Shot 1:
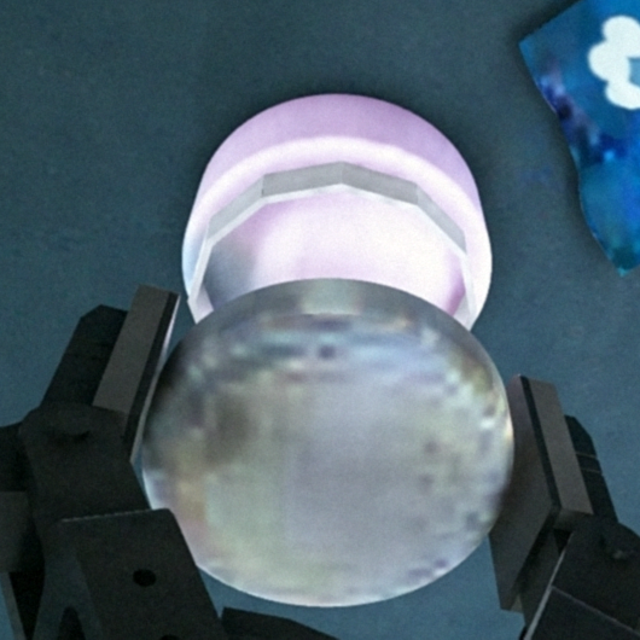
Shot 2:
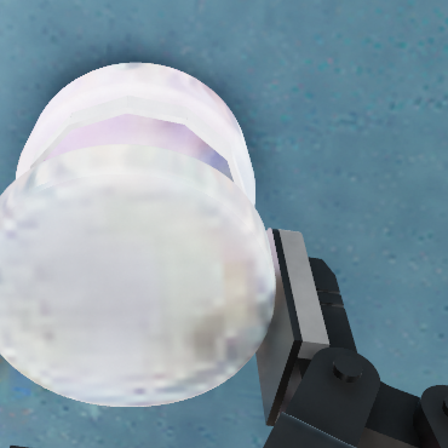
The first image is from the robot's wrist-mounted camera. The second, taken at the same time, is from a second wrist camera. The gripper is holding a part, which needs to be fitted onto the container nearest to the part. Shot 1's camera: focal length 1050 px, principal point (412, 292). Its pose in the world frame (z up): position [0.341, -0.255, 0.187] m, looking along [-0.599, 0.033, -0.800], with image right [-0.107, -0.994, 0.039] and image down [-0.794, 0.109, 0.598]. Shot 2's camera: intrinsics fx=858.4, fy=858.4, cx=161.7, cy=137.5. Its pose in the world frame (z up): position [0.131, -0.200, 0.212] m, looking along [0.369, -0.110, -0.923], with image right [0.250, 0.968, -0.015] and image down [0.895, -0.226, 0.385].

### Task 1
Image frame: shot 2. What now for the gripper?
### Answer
Swing the part's back end 6.9 degrees nearer to the camera, pivoting on its leading end. Move the part 2.9 mm further from the camera. Then slide it straight on.
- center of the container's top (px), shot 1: (334, 308)
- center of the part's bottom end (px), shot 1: (330, 434)
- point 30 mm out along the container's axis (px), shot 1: (330, 419)
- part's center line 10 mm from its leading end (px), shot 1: (329, 473)
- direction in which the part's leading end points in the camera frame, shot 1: [-0.05, -0.50, 0.87]
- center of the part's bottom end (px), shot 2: (126, 269)
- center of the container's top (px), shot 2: (135, 213)
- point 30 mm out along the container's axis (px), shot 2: (128, 281)
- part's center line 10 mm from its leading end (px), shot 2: (124, 301)
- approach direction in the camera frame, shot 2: [0.01, -0.38, 0.92]
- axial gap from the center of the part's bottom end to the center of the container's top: 30.4 mm
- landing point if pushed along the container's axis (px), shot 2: (133, 202)
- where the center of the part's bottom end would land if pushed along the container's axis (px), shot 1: (334, 321)
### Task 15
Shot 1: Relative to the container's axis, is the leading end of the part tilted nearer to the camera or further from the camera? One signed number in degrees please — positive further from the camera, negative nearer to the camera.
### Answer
7.0
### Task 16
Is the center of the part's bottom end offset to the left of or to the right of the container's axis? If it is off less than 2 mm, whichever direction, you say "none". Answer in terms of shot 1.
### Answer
none
